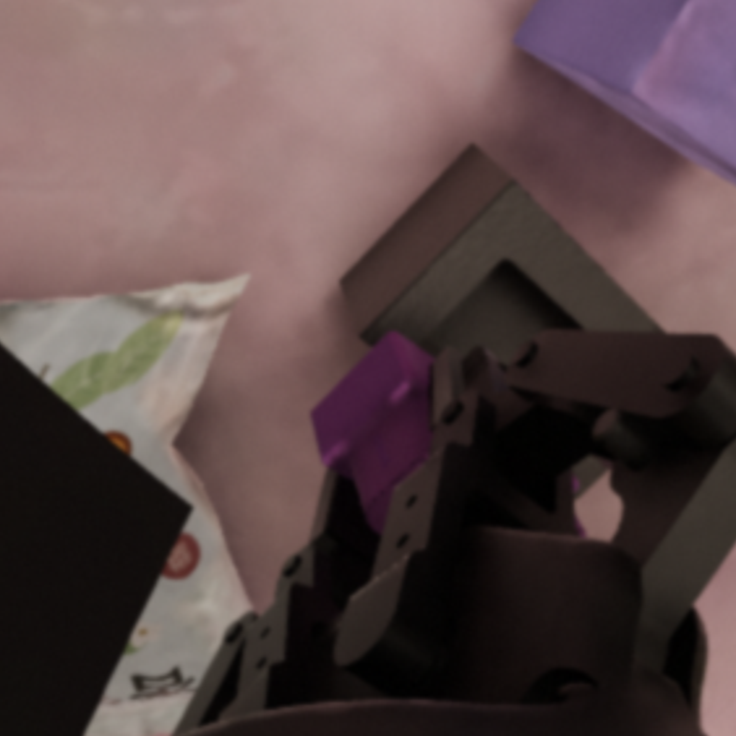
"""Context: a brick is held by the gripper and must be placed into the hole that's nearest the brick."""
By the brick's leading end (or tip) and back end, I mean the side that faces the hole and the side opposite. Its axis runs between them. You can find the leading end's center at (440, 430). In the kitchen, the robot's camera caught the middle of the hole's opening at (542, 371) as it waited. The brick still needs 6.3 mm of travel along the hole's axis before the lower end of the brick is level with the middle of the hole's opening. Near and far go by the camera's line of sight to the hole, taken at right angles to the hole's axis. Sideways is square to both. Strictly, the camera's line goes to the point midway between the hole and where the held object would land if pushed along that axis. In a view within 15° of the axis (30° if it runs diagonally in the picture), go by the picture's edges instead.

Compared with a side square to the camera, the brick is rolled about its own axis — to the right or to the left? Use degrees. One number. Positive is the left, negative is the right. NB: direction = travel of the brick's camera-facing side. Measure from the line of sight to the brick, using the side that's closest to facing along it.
27
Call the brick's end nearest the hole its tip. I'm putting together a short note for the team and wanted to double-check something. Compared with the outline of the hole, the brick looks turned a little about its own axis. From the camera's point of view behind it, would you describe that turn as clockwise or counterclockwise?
Counterclockwise
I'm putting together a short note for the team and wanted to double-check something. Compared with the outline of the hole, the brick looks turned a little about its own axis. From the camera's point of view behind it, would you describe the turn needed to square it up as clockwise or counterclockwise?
Clockwise
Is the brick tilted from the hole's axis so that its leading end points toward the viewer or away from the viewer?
Toward
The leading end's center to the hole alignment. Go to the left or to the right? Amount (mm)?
Right, 30.2 mm
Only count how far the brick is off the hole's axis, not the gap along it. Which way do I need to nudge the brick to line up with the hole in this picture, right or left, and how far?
Right, 30.2 mm
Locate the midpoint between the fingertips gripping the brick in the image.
(420, 444)
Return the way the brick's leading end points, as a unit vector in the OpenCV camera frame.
[-0.24, -0.41, 0.88]
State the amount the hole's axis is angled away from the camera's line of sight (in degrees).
37°
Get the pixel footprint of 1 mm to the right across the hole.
3.8
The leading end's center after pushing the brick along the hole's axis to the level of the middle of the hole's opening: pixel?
(434, 417)
